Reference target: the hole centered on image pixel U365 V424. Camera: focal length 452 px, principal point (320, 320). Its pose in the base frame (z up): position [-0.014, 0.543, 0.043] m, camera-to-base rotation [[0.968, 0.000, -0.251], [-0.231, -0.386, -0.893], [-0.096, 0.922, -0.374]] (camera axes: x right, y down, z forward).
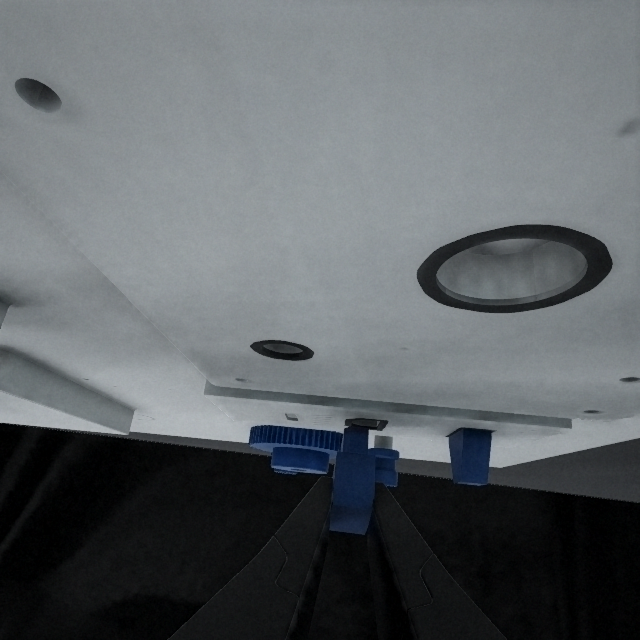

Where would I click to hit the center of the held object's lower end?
(354, 439)

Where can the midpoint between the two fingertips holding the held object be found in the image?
(354, 487)

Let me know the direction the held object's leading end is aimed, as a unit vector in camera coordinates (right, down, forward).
[0.10, -0.72, 0.68]

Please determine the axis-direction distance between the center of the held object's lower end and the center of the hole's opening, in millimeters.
7.0 mm

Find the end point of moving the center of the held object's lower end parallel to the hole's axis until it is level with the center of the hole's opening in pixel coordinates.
(355, 418)

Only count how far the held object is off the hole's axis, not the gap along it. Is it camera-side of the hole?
Yes.

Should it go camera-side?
No.

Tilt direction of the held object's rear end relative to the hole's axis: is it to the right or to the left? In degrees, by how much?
right, 1°

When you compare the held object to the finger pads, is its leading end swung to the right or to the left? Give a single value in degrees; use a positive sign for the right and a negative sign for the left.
0

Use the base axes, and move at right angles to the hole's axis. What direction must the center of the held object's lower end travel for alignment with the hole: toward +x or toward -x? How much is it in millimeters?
+x, 1.9 mm

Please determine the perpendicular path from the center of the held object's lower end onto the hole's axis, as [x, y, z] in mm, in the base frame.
[1.9, -10.9, 0.0]

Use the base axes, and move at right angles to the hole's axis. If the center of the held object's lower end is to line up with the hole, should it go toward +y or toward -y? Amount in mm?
-y, 10.9 mm

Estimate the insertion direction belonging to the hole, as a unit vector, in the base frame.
[0.00, 0.00, -1.00]

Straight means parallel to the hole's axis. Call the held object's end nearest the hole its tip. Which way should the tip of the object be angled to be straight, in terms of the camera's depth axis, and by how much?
Toward the camera, 21°

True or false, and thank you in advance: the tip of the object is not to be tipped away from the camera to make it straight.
True
